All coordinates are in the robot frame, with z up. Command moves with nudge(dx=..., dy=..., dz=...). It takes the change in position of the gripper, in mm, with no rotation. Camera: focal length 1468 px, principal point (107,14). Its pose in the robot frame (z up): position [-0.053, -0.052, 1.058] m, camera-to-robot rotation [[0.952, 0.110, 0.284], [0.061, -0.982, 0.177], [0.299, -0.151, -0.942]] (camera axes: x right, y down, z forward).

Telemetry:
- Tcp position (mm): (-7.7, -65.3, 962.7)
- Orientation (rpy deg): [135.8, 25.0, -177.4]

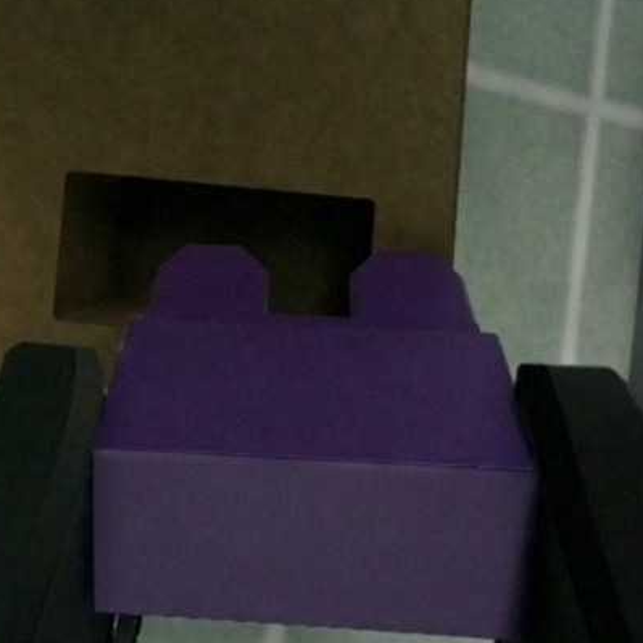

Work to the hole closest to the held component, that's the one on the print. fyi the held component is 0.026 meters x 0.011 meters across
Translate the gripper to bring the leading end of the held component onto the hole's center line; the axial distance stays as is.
nudge(dx=-8.1, dy=-0.2, dz=-4.5)
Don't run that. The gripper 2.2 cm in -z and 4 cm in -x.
nudge(dx=-40.0, dy=0.0, dz=-22.0)
